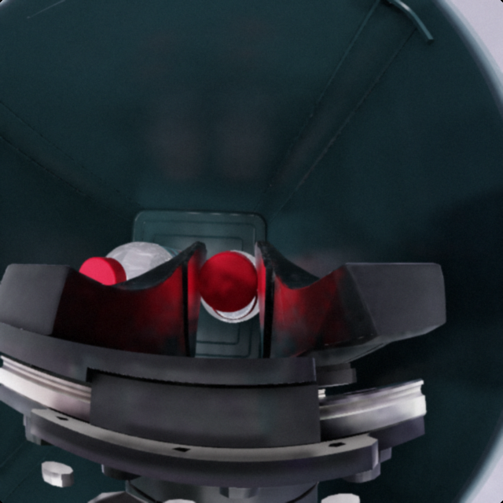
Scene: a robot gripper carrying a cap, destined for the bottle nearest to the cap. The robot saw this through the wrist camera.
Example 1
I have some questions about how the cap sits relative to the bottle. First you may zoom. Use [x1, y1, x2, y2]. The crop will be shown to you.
[160, 230, 290, 360]
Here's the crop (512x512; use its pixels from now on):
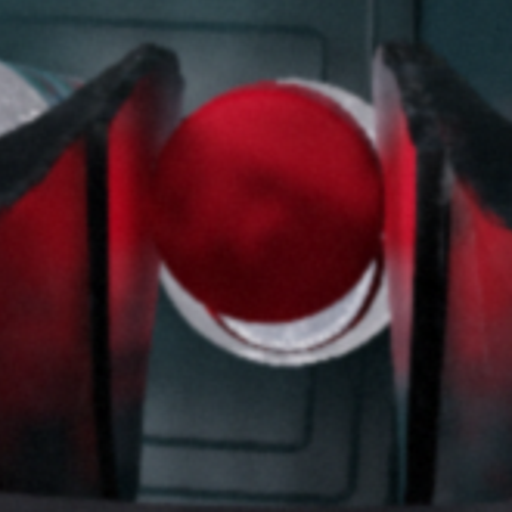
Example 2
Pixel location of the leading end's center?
(273, 193)
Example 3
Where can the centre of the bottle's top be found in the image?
(286, 269)
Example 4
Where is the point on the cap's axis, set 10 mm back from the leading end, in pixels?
(266, 206)
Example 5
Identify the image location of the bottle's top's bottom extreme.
(287, 352)
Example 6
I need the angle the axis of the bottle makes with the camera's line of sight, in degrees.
8
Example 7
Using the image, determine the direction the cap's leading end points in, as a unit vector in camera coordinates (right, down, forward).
[0.00, -0.06, 1.00]
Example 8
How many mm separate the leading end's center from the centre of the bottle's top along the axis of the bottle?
Can't tell exactly when looking along the axis: about 1 to 17 mm. A side view would settle it.
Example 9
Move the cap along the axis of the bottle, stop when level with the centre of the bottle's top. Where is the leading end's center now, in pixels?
(273, 191)
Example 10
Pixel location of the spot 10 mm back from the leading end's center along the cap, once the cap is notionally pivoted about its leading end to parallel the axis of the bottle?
(271, 198)
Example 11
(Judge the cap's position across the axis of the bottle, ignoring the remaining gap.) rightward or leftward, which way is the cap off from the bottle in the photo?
leftward
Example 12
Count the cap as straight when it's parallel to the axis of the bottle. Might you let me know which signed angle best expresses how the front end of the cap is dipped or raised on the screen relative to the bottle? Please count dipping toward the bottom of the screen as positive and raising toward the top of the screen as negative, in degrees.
-6°
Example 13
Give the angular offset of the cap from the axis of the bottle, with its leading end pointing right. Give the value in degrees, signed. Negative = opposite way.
4
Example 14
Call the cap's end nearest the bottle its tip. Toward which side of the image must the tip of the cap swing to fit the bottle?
Left
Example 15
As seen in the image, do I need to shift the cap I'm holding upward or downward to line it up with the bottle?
downward
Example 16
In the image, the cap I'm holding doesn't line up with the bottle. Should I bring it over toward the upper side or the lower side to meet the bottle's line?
lower
